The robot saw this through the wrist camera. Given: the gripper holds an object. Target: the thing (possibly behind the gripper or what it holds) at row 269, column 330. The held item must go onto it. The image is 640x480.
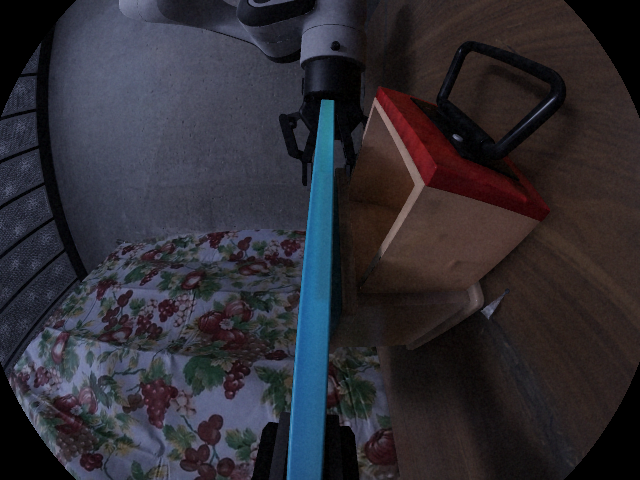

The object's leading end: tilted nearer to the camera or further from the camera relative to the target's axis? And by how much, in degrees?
Nearer, 1 degree

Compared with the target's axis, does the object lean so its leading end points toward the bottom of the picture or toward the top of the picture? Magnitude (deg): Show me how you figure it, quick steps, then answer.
Leading end at (323, 284)
10 mm back along its center line: (312, 283)
If it were straight, that would be at (312, 283)
The difference has a component of 0.2 px toward the top of the picture
At about 1.09 px/mm, that's 0.2 / 1.09 = 0.2 mm
Its back end leans asin(0.2 / 10) = 1° that way, so its leading end points toward the bottom of the picture
=> Down, 1 degree

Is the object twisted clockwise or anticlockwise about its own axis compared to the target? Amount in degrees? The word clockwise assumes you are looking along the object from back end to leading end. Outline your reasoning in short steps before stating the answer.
Across its leading end, its midline runs from (315, 443) to (328, 179)
Matched to the target, that would run from (315, 446) to (327, 184)
So it's rolled about 4° clockwise
=> Clockwise, 4 degrees

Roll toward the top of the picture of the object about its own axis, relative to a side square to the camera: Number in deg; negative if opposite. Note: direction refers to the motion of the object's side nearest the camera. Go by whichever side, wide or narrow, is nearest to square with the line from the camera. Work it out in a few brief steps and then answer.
Across its leading end, its midline runs from (315, 443) to (328, 179)
Square to the camera, that would run from (314, 420) to (331, 148)
So it's rolled about 23° toward the top of the picture
=> 23
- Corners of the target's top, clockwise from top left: (335, 165), (341, 312), (324, 354), (325, 251)
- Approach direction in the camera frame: [1.00, 0.04, 0.03]
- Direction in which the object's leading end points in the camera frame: [1.00, 0.06, 0.00]
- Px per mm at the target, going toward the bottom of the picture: 1.0
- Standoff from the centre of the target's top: 7.7 mm
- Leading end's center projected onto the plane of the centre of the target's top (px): (331, 284)
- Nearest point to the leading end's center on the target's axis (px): (322, 268)
